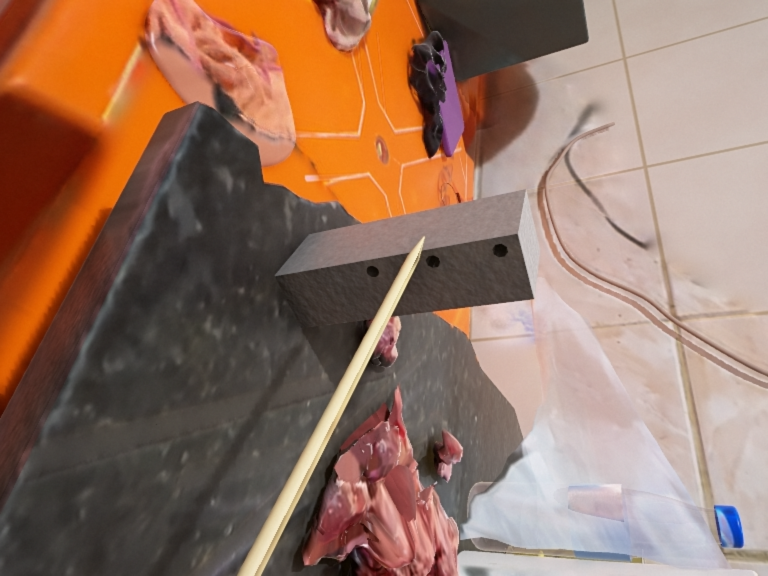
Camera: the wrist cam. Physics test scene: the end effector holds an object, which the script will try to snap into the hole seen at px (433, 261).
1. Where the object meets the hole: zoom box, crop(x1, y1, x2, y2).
crop(360, 170, 480, 290)
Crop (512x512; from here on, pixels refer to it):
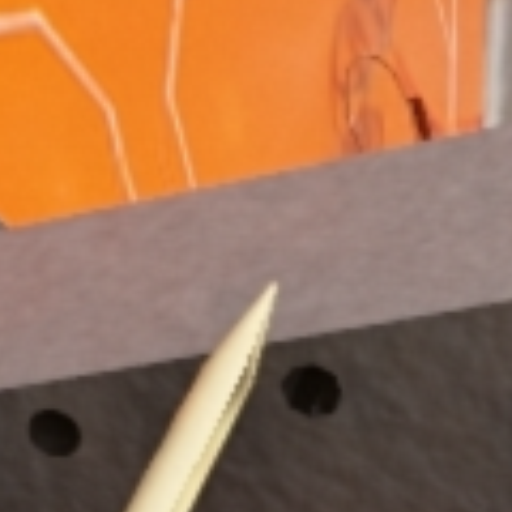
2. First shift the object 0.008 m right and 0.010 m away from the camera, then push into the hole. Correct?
Not yet. Swing the object's back end 5 degrees toward the camera, pivoting on its leading end. Then make that move, and push it straight in.
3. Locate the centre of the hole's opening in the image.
(311, 390)
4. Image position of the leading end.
(273, 286)
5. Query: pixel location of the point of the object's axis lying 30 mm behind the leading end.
(178, 470)
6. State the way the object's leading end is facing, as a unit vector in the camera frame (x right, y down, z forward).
[0.33, -0.60, 0.73]
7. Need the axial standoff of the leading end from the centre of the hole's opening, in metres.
0.001 m
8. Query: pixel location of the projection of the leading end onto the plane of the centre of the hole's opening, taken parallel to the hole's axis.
(275, 281)
